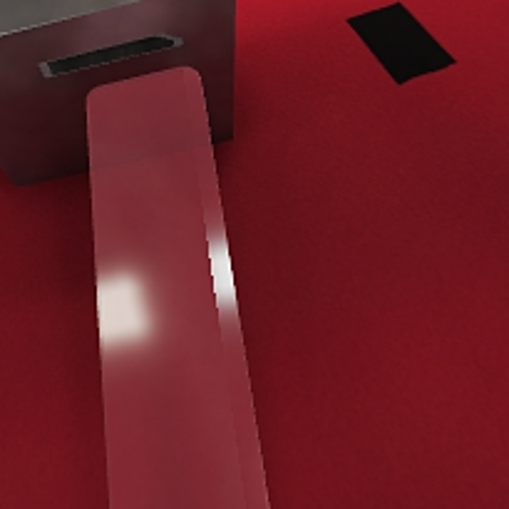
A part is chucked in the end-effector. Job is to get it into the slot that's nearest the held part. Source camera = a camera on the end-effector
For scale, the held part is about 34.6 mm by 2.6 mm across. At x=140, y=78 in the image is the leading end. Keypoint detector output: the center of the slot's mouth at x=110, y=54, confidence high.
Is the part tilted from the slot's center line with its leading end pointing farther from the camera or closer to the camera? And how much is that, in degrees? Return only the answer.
closer, 10 deg
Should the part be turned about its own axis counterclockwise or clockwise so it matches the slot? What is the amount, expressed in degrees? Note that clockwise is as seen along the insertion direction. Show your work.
Across its leading end, its midline runs from x=91, y=90 to x=193, y=65
Matched to the slot, that would run from x=88, y=86 to x=194, y=70
So it's rolled about 9° counterclockwise
Answer: clockwise, 9 deg
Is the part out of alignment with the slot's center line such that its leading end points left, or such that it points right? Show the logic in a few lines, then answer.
Leading end at x=140, y=78
50 mm back along its center line: x=158, y=245
If it were straight, that would be at x=174, y=233
The difference has a component of 18.0 px left
At about 4.0 px/mm, that's 18.0 / 4.0 = 4.5 mm
Its tail end leans asin(4.5 / 50) = 5° that way, so its leading end points right
Answer: right
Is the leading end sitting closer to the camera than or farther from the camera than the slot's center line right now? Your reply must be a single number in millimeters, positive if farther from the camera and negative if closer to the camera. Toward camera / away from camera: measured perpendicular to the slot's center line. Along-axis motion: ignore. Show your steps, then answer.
Leading end at x=140, y=78, slot at x=110, y=54
Gap along the axis ≈ 7.2 mm
Pushed straight in, it lands at x=136, y=60
Its miss has a component of 11.7 px farther from the camera
Scale that way ≈ 2.31 px/mm
Offset = 11.7 / 2.31 = 5.1 mm
Answer: 5.1
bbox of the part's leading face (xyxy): [88, 65, 193, 92]
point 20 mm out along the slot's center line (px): x=120, y=106
